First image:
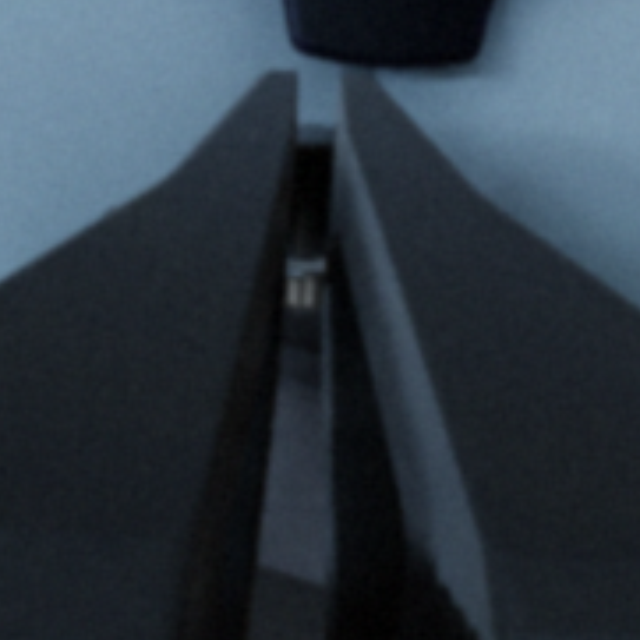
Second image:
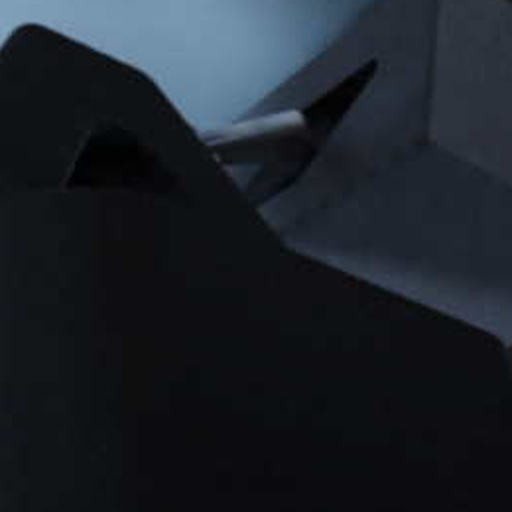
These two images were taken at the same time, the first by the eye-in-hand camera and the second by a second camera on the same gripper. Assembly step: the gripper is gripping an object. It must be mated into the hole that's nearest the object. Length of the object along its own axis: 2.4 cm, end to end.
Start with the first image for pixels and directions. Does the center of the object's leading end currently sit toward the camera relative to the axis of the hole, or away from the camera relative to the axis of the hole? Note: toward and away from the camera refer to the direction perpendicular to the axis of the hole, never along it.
Toward
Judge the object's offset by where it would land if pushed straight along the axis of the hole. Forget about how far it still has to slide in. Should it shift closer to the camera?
No
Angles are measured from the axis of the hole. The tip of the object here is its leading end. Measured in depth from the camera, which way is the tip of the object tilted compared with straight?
Toward the camera
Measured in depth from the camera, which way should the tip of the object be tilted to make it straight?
Away from the camera
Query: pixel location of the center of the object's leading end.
[297, 352]
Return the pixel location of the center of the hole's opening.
[362, 337]
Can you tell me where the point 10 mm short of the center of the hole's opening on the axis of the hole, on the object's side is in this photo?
[370, 256]
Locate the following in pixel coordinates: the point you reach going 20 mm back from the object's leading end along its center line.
[310, 172]
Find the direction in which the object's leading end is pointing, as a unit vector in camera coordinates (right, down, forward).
[-0.04, 0.82, 0.57]
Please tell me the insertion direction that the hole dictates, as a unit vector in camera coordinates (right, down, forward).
[-0.03, 0.79, 0.61]
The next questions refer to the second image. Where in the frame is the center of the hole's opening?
[297, 146]
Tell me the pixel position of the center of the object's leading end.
[255, 211]
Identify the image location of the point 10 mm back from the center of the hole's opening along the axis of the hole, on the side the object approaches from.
[211, 101]
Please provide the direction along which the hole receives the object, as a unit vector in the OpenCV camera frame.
[0.84, 0.46, 0.29]
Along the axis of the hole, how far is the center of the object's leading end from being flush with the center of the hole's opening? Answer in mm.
0.7 mm
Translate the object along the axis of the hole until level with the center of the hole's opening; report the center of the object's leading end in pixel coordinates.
[261, 214]
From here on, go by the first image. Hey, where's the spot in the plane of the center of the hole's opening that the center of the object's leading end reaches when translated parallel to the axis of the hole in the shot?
[297, 357]
